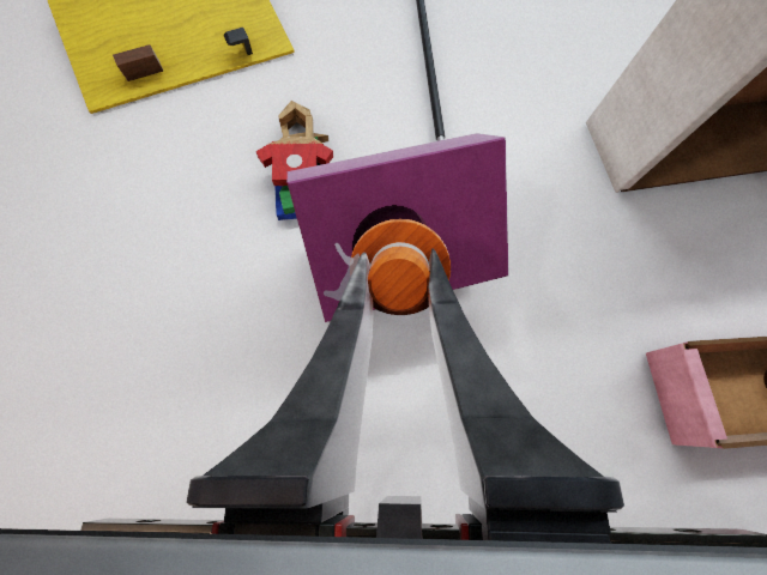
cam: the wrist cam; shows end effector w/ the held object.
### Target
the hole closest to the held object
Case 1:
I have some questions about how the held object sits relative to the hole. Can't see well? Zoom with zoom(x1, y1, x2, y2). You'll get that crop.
zoom(290, 160, 510, 380)
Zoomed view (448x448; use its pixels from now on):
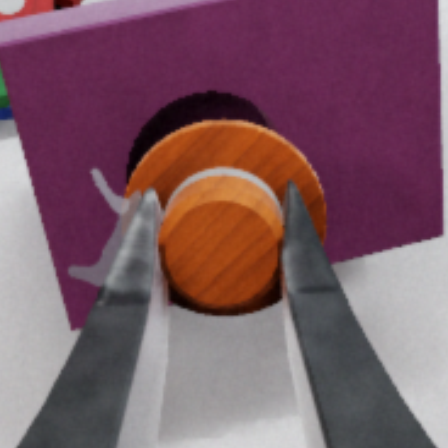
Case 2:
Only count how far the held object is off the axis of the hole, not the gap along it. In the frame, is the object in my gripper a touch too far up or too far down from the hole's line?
up
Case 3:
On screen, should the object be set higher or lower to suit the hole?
lower
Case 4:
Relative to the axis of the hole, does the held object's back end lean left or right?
Left
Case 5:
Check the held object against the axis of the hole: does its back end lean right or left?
Left
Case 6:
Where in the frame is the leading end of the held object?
[223, 219]
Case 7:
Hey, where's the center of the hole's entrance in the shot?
[207, 173]
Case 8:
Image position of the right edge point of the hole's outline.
[285, 168]
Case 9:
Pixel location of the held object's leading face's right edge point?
[325, 220]
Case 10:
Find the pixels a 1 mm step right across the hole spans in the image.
4.3
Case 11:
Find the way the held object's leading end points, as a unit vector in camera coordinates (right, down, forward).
[0.06, -0.40, 0.92]
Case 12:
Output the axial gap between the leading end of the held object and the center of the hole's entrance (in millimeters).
39 mm
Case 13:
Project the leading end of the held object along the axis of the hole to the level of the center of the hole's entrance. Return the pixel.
[179, 155]
